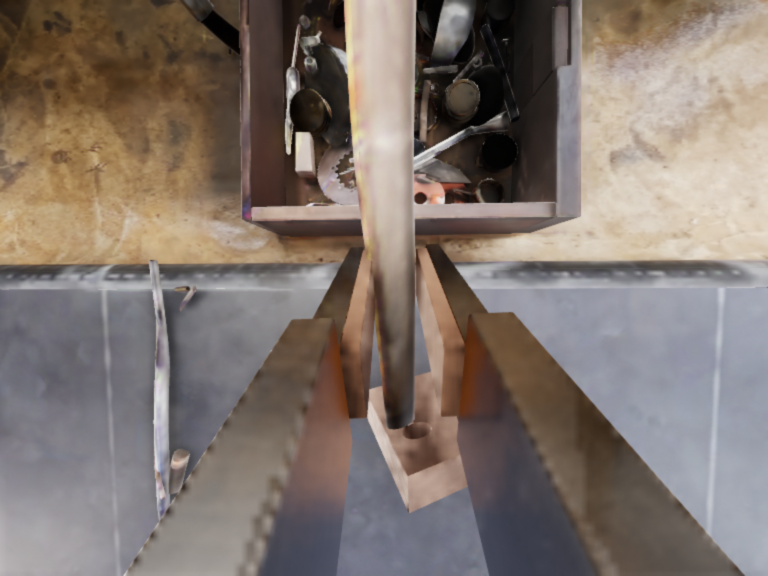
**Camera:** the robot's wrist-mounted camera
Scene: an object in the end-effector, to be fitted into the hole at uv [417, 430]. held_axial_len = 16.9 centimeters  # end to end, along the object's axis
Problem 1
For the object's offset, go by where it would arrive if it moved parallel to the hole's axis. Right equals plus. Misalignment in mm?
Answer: -7 mm

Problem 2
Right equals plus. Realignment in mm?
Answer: 7 mm

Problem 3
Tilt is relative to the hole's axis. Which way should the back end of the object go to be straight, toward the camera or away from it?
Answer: Away from the camera, by 3.9°.

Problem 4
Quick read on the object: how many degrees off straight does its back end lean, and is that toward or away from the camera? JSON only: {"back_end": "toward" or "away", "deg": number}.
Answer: {"back_end": "toward", "deg": 3.9}

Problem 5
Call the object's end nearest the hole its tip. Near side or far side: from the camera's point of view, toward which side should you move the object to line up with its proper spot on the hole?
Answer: Far side

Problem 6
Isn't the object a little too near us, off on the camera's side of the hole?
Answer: Yes
